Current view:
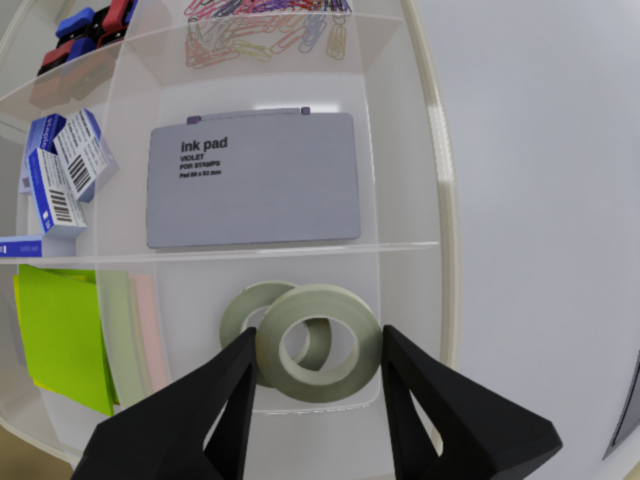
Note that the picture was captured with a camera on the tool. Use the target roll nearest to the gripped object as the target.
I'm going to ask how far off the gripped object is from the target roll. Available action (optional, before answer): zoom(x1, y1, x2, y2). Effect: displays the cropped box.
zoom(130, 170, 440, 480)
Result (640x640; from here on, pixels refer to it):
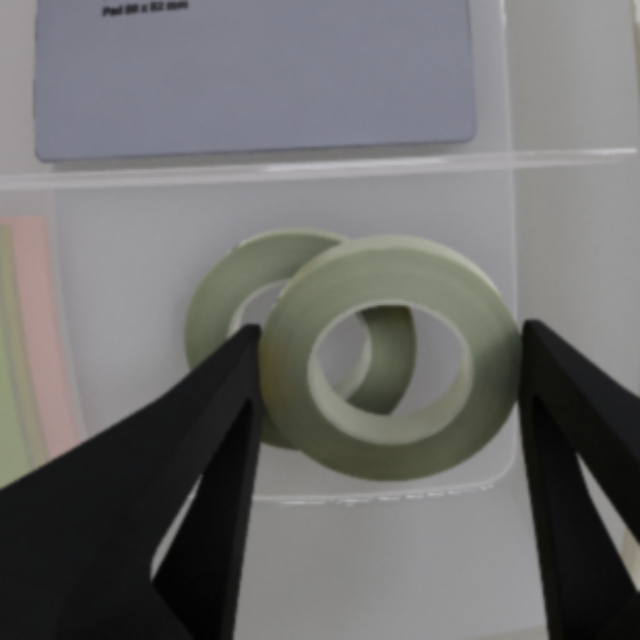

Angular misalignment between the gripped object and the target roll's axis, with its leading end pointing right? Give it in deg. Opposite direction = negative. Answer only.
3

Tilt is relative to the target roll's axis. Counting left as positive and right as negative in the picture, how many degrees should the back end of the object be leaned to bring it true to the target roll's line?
-3°

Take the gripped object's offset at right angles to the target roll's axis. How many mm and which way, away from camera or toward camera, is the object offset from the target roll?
1 mm toward the camera.

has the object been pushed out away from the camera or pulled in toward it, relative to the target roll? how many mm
pulled in toward the camera, 1 mm

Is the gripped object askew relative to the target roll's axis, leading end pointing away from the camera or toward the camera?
Toward

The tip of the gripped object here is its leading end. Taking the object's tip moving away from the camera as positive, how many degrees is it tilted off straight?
-5°

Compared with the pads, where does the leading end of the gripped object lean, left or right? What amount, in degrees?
0°

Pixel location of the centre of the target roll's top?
[298, 348]

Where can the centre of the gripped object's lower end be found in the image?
[390, 354]

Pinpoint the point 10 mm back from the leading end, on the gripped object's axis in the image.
[390, 375]

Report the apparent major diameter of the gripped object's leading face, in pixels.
247

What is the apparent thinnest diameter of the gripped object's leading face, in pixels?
221

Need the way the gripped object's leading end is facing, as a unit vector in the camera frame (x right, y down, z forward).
[-0.01, -0.07, 1.00]

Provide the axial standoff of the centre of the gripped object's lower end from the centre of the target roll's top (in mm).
7

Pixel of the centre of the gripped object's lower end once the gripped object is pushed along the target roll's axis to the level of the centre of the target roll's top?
[387, 344]

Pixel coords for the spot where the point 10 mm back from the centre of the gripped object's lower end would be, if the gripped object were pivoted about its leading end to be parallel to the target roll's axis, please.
[394, 371]
